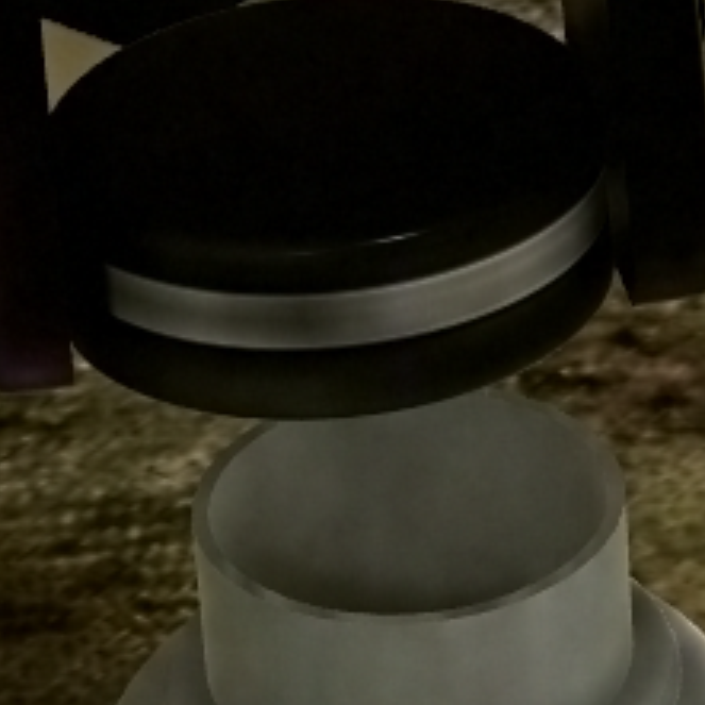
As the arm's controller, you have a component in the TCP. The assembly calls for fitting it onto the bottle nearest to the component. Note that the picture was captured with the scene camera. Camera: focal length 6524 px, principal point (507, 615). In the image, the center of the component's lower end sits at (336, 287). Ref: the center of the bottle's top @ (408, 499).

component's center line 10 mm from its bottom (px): (325, 162)
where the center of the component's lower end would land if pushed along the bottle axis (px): (353, 486)
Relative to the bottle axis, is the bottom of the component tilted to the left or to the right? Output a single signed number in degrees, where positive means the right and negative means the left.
0.7
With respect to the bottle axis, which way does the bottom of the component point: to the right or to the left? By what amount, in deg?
0.7° right
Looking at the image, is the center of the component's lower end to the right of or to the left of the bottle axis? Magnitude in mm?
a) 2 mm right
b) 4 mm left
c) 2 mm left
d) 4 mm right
b
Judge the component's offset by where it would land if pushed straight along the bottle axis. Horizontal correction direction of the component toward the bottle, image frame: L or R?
R
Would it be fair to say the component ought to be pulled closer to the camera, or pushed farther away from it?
pulled
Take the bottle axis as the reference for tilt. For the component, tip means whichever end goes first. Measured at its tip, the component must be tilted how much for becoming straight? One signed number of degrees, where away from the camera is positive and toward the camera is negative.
+3.8°
